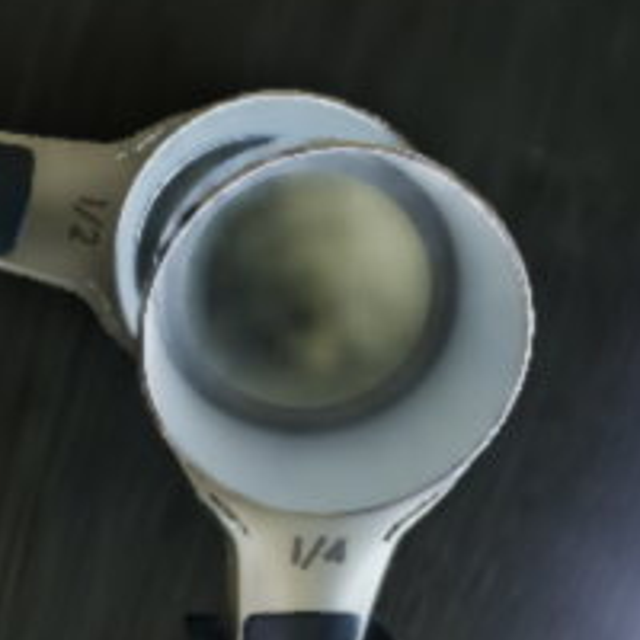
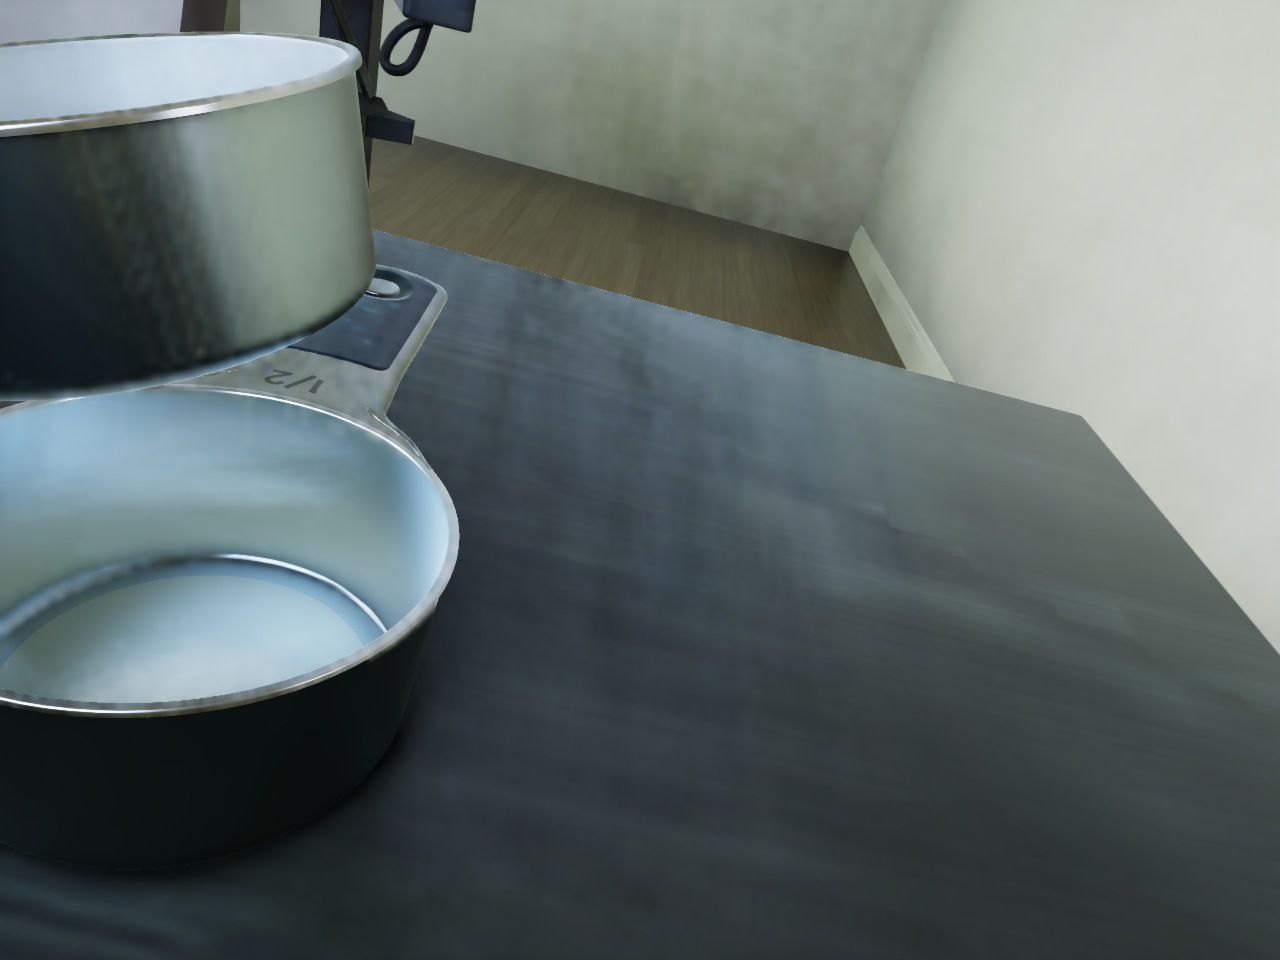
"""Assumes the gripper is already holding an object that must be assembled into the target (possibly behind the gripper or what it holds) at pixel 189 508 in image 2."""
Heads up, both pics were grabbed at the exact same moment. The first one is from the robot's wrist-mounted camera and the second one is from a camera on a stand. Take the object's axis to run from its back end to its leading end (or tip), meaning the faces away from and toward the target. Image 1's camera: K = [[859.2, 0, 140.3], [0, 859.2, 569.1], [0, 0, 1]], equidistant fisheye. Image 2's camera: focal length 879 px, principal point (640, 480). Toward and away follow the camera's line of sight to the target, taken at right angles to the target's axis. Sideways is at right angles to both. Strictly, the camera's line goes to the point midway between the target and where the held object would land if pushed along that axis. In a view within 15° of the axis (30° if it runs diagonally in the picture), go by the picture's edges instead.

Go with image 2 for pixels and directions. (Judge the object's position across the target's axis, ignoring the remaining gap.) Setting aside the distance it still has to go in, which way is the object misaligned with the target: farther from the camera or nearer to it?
Farther

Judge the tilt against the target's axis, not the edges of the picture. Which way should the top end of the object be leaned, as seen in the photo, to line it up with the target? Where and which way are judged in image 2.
Right

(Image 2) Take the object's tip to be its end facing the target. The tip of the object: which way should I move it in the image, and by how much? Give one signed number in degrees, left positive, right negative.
14°

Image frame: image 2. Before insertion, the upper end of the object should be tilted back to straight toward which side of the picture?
Right

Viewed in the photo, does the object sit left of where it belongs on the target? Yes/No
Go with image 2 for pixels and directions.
Yes

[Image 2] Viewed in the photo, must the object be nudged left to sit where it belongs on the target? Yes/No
No

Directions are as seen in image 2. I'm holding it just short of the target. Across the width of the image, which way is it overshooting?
To the left.
